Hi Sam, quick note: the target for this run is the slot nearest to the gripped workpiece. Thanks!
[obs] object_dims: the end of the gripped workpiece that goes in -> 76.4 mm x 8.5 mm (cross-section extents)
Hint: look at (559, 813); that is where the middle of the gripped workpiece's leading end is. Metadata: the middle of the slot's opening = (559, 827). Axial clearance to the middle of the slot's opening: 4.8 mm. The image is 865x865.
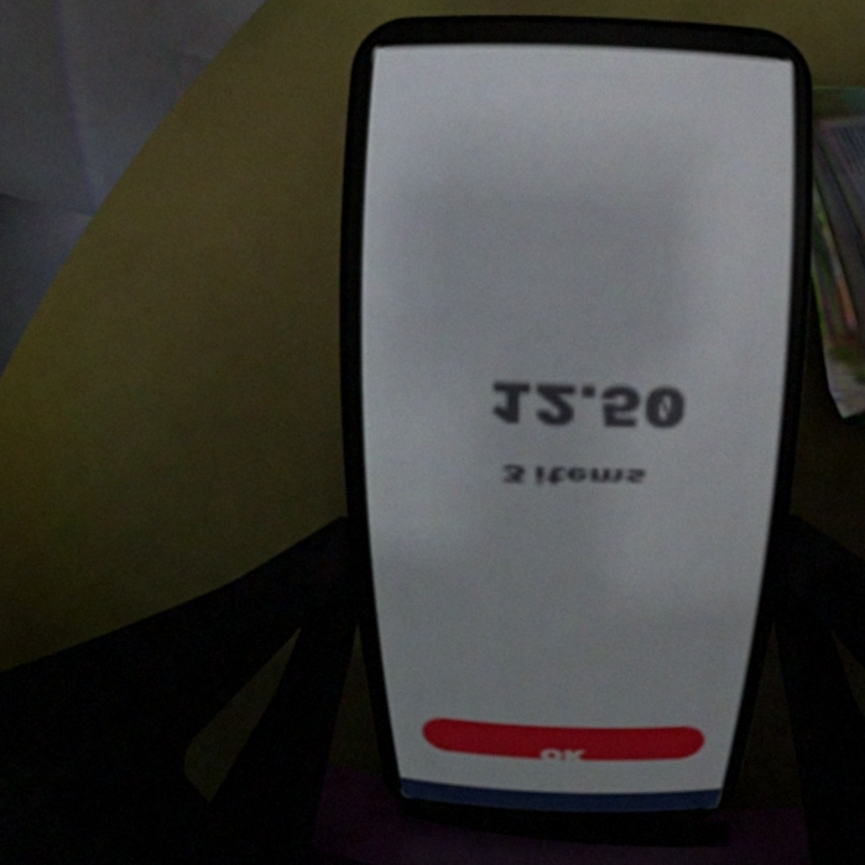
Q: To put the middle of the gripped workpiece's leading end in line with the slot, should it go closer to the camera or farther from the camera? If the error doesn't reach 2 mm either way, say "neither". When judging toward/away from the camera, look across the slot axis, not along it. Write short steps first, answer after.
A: Leading end at (559, 813), slot at (559, 827)
Gap along the axis ≈ 4.8 mm
Pushed straight in, it lands at (558, 827)
Its miss has a component of 0.5 px farther from the camera
Scale that way ≈ 2.65 px/mm
Offset = 0.5 / 2.65 = 0.2 mm
Answer: neither
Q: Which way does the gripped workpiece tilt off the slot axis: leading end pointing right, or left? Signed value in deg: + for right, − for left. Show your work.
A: Leading end at (559, 813)
50 mm back along its center line: (563, 648)
If it were straight, that would be at (563, 627)
The difference has a component of 0.0 px left
At about 5.27 px/mm, that's 0.0 / 5.27 = 0.0 mm
Its rear end leans asin(0.0 / 50) = 0° that way
Answer: 0
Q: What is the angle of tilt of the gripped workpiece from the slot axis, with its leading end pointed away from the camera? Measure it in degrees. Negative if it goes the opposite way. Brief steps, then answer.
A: Leading end at (559, 813)
50 mm back along its center line: (563, 648)
If it were straight, that would be at (563, 627)
The difference has a component of 18.0 px closer to the camera
At about 2.13 px/mm, that's 18.0 / 2.13 = 8.5 mm
Its rear end leans asin(8.5 / 50) = 10° that way, so its leading end points farther from the camera
Answer: 10
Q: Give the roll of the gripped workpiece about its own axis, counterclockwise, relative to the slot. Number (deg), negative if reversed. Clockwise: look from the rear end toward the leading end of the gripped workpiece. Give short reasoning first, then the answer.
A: Across its leading end, its midline runs from (410, 799) to (708, 809)
Matched to the slot, that would run from (414, 789) to (710, 820)
So it's rolled about 6° counterclockwise
Answer: 6
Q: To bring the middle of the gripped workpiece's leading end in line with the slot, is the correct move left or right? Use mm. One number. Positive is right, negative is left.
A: 0.2
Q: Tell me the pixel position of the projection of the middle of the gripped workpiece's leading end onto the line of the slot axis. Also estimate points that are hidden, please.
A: (560, 813)
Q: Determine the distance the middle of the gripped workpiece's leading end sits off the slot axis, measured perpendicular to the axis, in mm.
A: 0.3
